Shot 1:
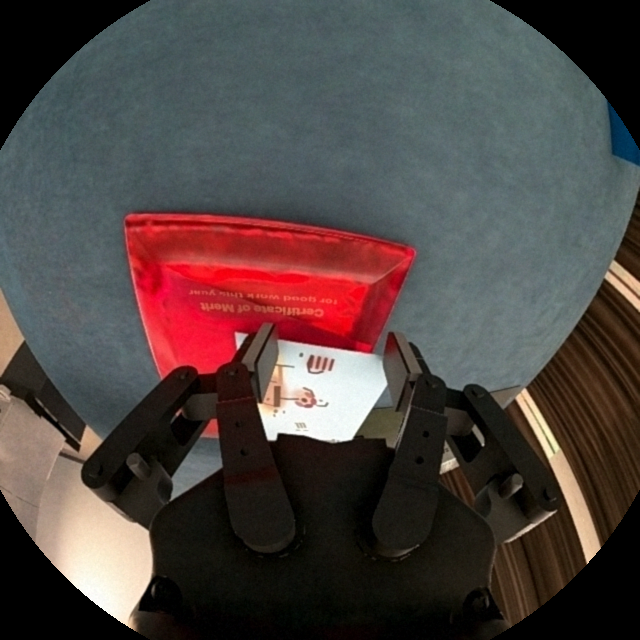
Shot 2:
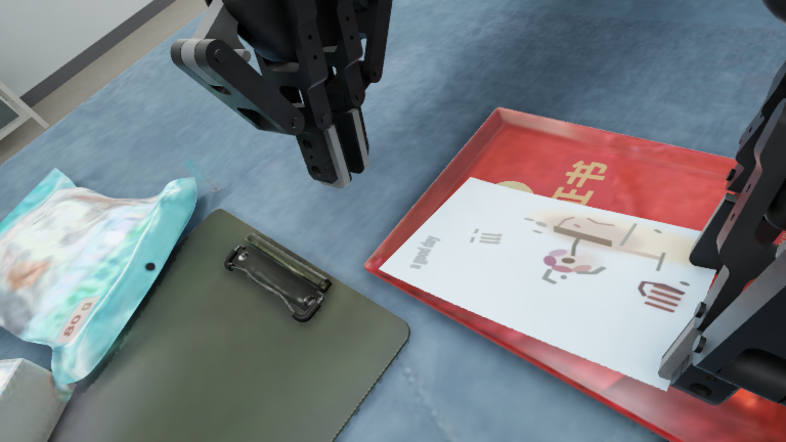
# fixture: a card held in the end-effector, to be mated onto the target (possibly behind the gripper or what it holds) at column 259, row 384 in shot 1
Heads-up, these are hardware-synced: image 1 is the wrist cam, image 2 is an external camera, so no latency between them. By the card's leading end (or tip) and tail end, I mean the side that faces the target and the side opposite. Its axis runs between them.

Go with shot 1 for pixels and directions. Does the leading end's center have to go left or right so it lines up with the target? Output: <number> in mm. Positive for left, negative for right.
34.5
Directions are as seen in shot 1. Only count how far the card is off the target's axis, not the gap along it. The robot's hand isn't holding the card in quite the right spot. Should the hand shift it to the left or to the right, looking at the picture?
It should shift it to the left.
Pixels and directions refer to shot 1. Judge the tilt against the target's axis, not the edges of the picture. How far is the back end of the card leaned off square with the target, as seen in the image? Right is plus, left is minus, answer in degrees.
-12°
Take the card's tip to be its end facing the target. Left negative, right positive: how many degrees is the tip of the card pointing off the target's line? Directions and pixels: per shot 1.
12°
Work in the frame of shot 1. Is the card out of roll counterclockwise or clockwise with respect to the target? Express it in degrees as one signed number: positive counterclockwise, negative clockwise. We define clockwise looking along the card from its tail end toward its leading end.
4
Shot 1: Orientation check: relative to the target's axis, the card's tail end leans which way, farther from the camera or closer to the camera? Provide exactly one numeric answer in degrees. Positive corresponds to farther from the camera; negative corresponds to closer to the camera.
3
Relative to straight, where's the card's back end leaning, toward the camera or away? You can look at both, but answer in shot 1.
It's leaning away from the camera.
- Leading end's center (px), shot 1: (309, 396)
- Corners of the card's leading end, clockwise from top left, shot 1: (234, 331), (402, 356), (355, 432), (250, 418)
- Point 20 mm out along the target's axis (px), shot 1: (259, 407)
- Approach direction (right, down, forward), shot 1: [-0.15, -0.63, 0.76]
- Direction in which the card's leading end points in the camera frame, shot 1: [0.07, -0.66, 0.75]
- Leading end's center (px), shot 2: (575, 268)
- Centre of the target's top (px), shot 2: (594, 231)
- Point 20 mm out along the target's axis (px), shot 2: (593, 207)
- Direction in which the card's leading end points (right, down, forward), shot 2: [0.25, 0.77, 0.59]
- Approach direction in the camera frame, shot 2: [0.33, 0.62, 0.72]
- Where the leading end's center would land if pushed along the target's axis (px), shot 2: (576, 284)
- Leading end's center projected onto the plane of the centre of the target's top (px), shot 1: (306, 379)
